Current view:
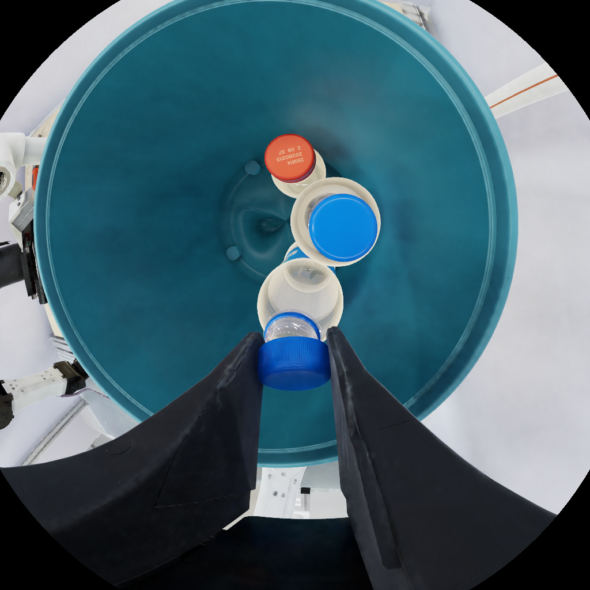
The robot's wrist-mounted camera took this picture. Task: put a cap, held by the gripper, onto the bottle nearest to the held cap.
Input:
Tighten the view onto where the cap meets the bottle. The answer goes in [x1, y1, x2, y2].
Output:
[250, 270, 380, 400]
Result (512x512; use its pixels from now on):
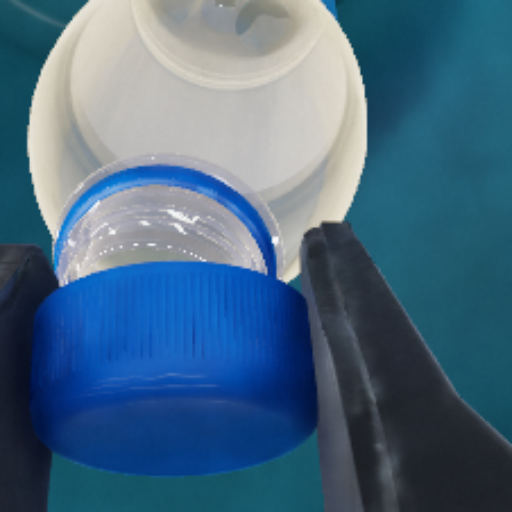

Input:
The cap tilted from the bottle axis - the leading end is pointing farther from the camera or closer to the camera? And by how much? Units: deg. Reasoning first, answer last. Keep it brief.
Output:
If it were straight, the cap would be seen about 35° from end-on
It's seen about 64° from end-on
Its rear end leans 64 - 35 = 29° farther from the camera, so its leading end points closer to the camera
Final answer: closer, 29°

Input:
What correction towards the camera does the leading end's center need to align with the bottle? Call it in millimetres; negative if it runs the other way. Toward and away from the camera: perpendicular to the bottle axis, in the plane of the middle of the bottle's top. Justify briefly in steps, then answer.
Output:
Leading end at x=173, y=329, bottle at x=152, y=325
Gap along the axis ≈ 11.4 mm
Pushed straight on, it lands at x=184, y=275
Its miss has a component of 55.8 px closer to the camera
Scale that way ≈ 6.85 px/mm
Offset = 55.8 / 6.85 = 8.1 mm
Final answer: -8.1

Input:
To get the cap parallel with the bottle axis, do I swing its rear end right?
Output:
no
